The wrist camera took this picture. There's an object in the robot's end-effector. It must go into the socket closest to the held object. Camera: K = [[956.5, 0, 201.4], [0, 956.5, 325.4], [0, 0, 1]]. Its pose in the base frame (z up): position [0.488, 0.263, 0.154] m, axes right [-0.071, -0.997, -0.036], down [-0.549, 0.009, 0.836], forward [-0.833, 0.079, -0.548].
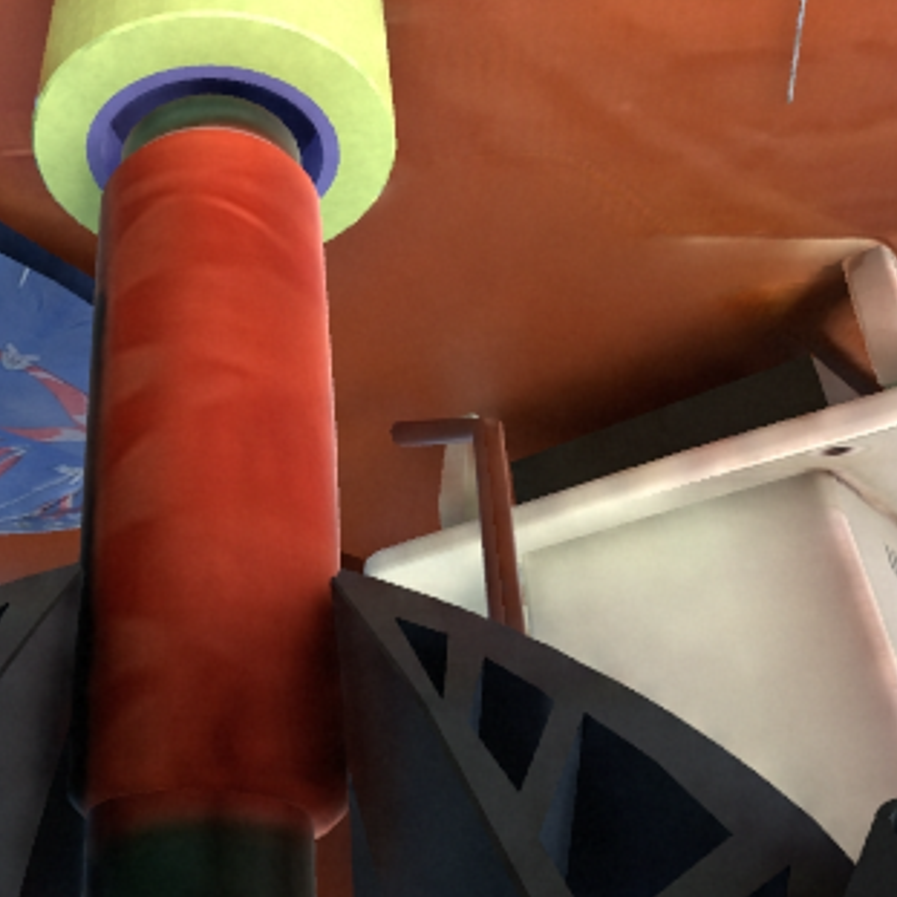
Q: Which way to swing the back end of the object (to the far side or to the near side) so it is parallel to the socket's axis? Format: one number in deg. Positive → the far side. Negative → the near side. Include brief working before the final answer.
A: Leading end at (210, 169)
50 mm back along its center line: (205, 399)
If it were straight, that would be at (199, 423)
The difference has a component of 21.3 px to the near side
At about 3.28 px/mm, that's 21.3 / 3.28 = 6.5 mm
Its back end leans asin(6.5 / 50) = 7° that way, so its leading end points to the far side
Answer: 7
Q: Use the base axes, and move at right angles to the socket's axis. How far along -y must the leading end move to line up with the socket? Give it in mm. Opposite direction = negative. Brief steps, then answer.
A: Move right ≈ 0.3 mm, along [-0.09, -1.00, 0.00]
Move to the far side ≈ 2.2 mm, along [-1.00, 0.09, 0.00]
y: 0.3 × -1.0 + 2.2 × 0.09 = -0.1 mm
Answer: 0.1
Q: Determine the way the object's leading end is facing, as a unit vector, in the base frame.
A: [-0.13, 0.02, -0.99]
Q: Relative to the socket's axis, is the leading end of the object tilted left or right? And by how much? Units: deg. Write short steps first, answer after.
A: Leading end at (210, 169)
50 mm back along its center line: (205, 399)
If it were straight, that would be at (199, 423)
The difference has a component of 4.4 px right
At about 6.95 px/mm, that's 4.4 / 6.95 = 0.6 mm
Its back end leans asin(0.6 / 50) = 1° that way, so its leading end points left
Answer: left, 1°
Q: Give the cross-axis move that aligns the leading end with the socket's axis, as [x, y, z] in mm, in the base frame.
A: [-2.2, -0.1, 0.0]
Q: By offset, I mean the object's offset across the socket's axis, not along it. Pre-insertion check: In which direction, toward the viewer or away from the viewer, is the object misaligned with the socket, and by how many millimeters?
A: Toward the viewer, 2.2 mm
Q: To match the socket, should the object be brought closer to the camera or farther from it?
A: Farther
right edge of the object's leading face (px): (300, 171)
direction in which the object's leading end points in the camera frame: [0.02, -0.76, 0.65]
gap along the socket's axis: 4.0 mm
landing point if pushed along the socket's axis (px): (211, 152)
